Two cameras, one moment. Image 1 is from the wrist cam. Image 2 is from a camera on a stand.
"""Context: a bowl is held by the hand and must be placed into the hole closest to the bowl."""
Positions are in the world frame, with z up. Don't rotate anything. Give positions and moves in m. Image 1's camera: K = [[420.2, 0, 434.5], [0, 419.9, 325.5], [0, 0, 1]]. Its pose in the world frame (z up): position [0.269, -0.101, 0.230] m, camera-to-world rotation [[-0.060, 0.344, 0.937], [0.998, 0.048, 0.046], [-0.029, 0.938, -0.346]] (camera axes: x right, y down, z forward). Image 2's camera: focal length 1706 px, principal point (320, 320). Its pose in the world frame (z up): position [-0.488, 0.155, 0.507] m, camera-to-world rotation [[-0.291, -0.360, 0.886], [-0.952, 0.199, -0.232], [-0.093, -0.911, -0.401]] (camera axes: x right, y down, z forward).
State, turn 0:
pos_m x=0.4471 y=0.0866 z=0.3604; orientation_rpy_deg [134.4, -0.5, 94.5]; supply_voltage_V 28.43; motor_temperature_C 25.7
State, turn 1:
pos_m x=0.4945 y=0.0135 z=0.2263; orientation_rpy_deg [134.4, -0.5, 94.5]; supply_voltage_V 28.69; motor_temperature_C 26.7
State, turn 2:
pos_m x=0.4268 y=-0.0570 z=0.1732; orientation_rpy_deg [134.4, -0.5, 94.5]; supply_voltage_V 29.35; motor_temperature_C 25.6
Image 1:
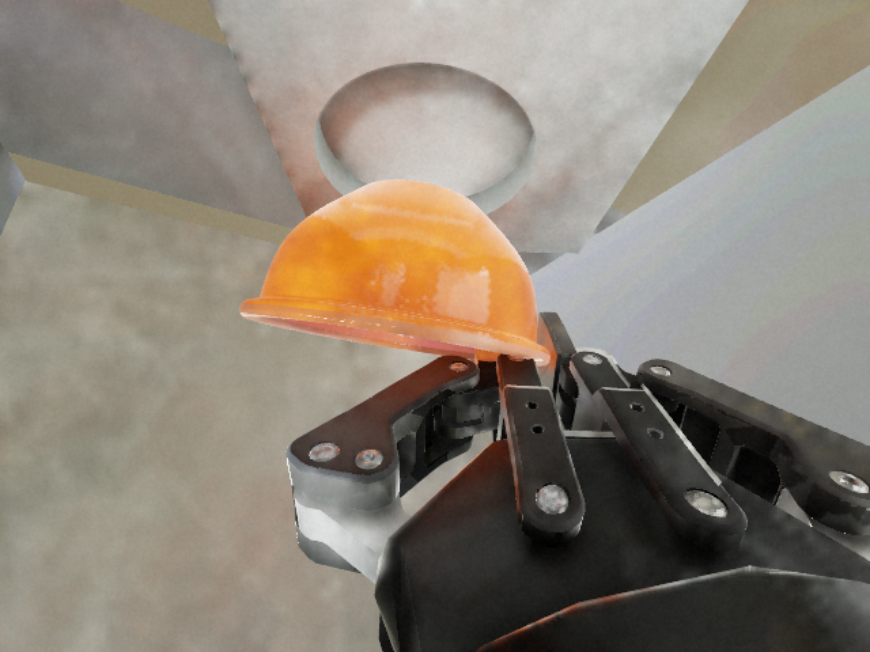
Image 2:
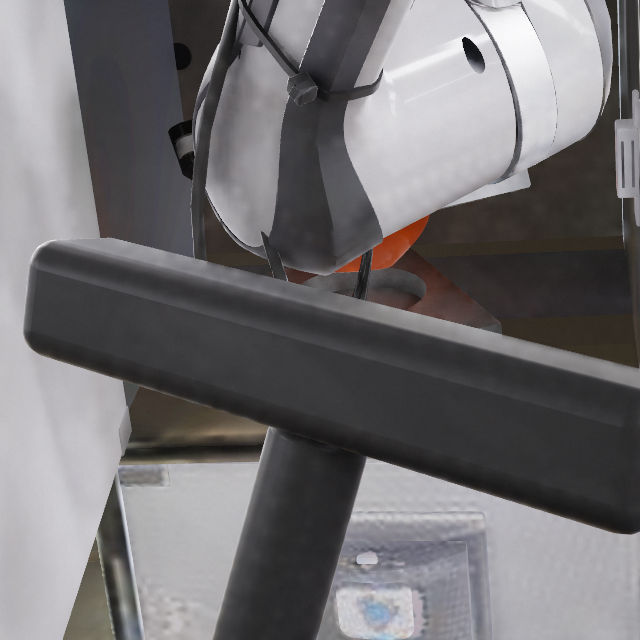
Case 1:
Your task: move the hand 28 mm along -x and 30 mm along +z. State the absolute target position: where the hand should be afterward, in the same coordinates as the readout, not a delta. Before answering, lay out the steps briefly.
Now at x=0.4268 y=-0.0570 z=0.1732
Move by x=-0.0280 y=0.0000 z=0.0300
x: 0.4268 - 0.0280 = 0.3988
y: -0.0570 + 0.0000 = -0.0570
z: 0.1732 + 0.0300 = 0.2032
Final answer: x=0.3988 y=-0.0570 z=0.2032
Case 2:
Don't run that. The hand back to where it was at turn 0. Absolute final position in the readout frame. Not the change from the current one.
x=0.4471 y=0.0866 z=0.3604
